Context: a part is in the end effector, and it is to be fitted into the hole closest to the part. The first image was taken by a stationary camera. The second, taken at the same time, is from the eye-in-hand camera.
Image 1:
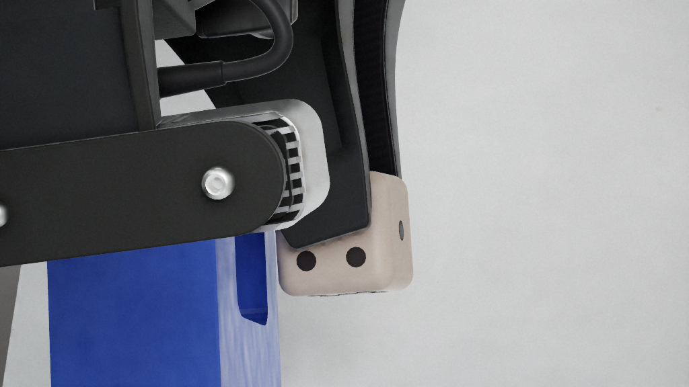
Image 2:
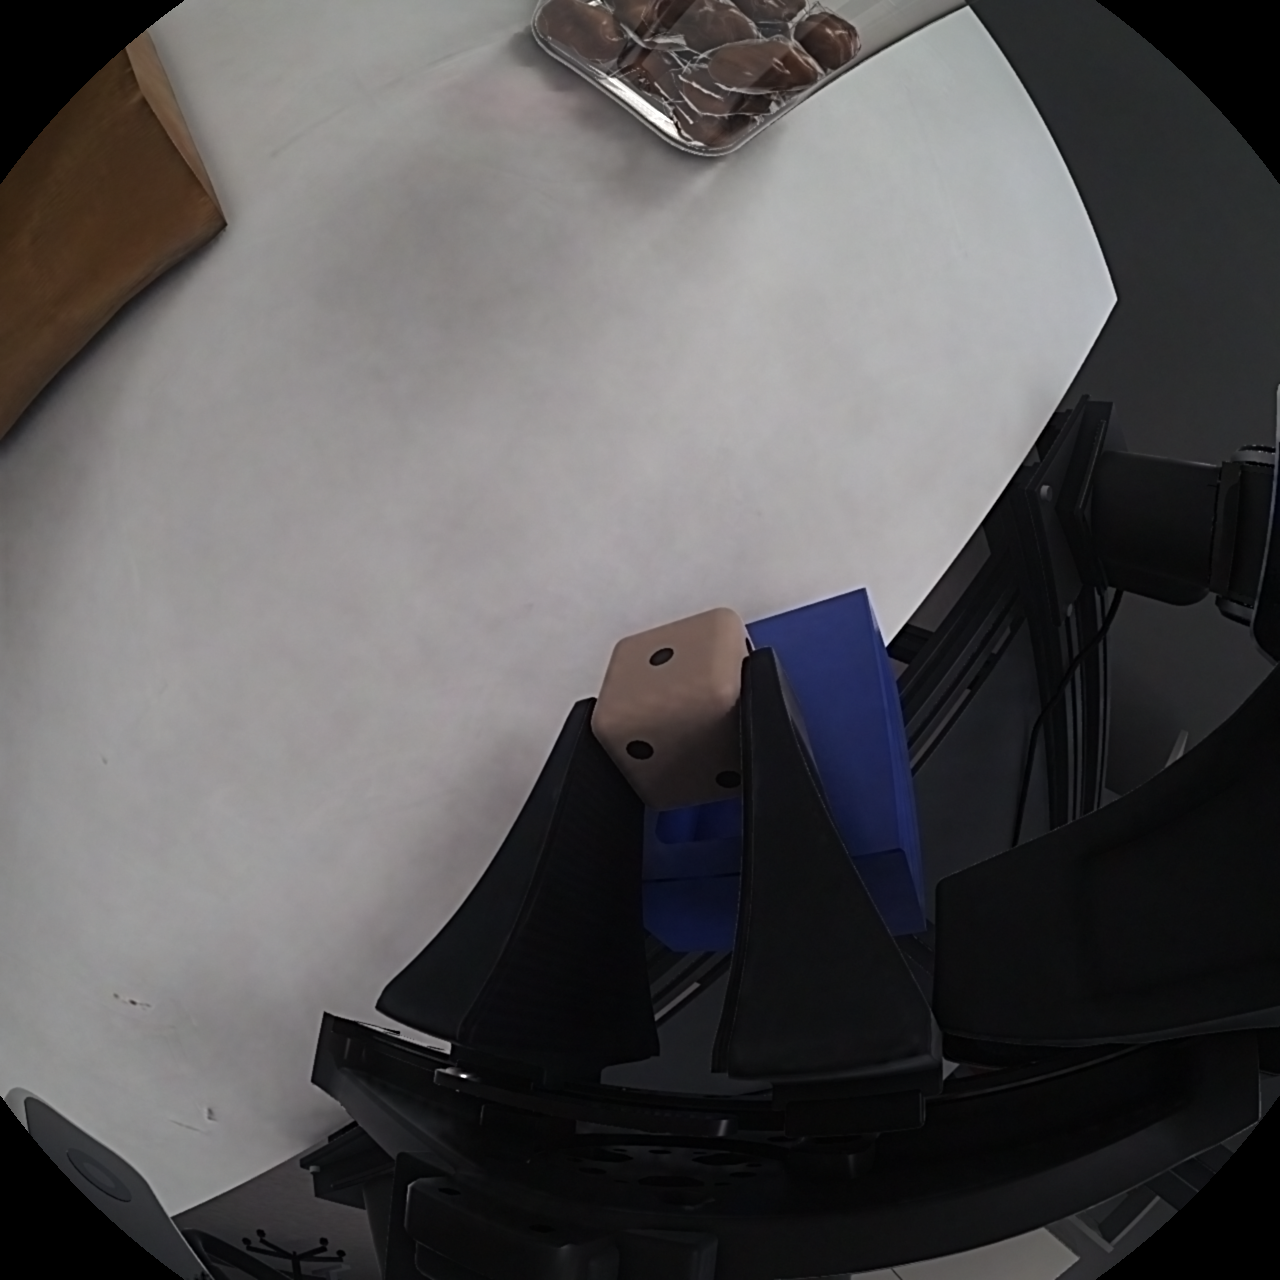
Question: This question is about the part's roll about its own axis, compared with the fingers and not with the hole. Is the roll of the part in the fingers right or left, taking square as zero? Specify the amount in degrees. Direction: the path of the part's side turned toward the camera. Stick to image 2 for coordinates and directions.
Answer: 2° right

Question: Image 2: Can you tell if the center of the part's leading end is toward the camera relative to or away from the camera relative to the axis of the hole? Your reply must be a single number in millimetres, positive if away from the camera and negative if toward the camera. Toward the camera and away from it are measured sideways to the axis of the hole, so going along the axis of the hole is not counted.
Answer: -3.1

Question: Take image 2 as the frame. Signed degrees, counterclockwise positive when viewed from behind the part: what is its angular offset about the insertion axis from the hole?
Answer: +5

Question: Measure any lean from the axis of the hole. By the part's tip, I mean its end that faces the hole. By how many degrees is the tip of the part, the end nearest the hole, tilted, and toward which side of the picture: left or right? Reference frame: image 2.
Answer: 3° to the left

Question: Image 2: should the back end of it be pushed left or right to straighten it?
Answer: left

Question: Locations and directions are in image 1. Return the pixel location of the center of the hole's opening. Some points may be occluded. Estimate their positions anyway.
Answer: (250, 253)

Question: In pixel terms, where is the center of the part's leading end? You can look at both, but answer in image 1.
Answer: (286, 239)

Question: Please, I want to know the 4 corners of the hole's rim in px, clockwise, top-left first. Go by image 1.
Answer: (231, 176), (262, 195), (268, 327), (237, 315)

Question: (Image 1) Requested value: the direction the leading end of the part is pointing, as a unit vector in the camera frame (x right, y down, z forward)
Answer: [-0.97, 0.08, 0.24]

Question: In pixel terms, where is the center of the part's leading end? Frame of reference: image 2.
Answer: (717, 757)

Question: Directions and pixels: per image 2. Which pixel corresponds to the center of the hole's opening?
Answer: (729, 776)

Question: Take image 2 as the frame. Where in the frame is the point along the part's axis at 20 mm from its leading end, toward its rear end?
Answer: (682, 694)

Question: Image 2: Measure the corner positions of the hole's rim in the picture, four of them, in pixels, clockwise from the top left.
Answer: (678, 737), (800, 708), (796, 827), (650, 846)

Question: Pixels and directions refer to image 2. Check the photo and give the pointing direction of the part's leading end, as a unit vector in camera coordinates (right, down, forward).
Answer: [0.44, 0.77, 0.47]

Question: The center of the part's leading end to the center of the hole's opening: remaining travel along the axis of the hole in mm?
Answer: 10.0 mm

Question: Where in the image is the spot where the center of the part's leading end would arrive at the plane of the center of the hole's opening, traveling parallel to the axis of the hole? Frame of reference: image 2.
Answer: (734, 784)

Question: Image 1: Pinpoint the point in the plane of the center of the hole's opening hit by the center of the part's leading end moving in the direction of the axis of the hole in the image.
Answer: (248, 242)
